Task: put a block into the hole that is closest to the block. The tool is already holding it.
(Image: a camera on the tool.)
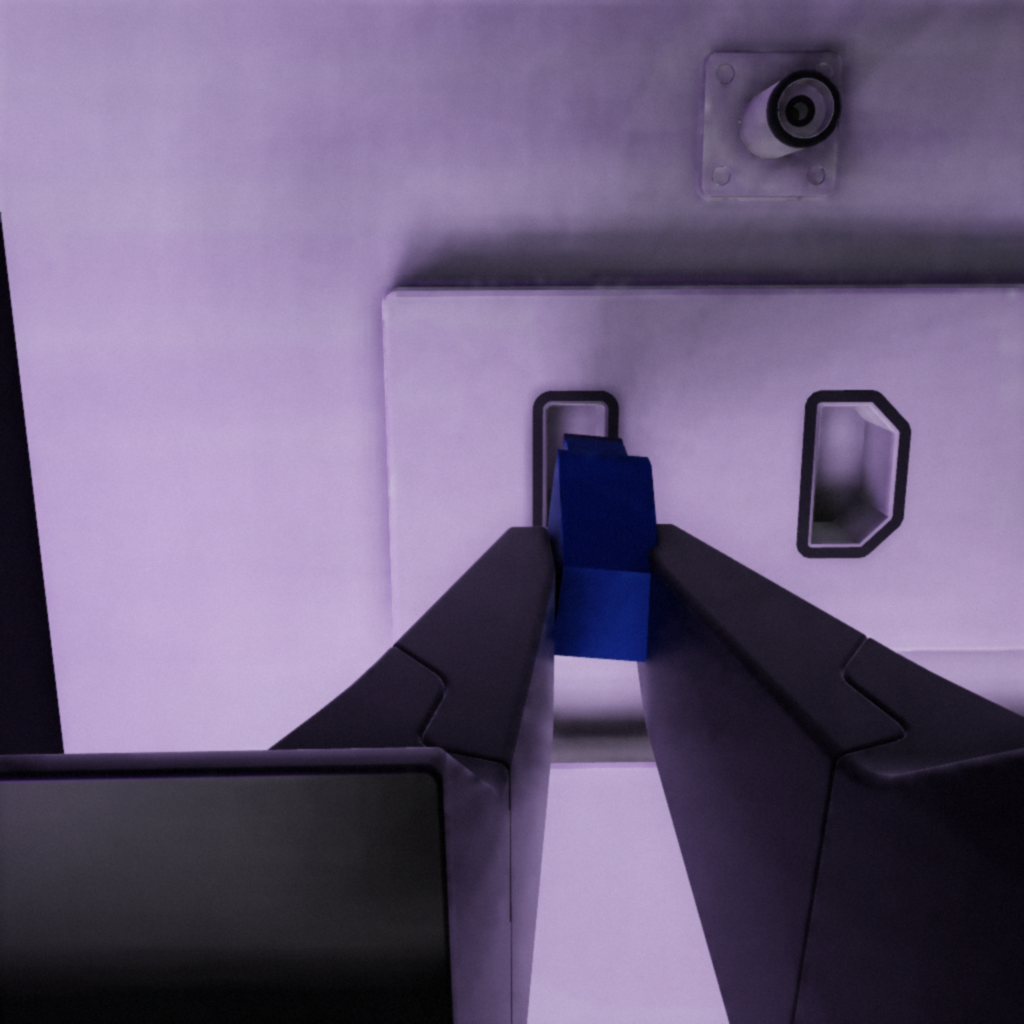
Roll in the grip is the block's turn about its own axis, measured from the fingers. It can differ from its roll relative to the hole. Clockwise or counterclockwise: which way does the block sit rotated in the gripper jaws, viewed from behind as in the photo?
Clockwise
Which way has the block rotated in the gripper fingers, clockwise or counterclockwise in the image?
Clockwise
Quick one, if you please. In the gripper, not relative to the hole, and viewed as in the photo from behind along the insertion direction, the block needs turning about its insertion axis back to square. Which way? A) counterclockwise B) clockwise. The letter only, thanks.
A
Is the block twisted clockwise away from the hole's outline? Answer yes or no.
Yes
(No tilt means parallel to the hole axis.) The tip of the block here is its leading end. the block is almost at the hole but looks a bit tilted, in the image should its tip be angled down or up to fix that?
its tip should be angled down.
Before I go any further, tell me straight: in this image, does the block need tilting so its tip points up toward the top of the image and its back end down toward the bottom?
No
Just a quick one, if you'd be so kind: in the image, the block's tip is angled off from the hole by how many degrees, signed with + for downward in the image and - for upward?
-10°
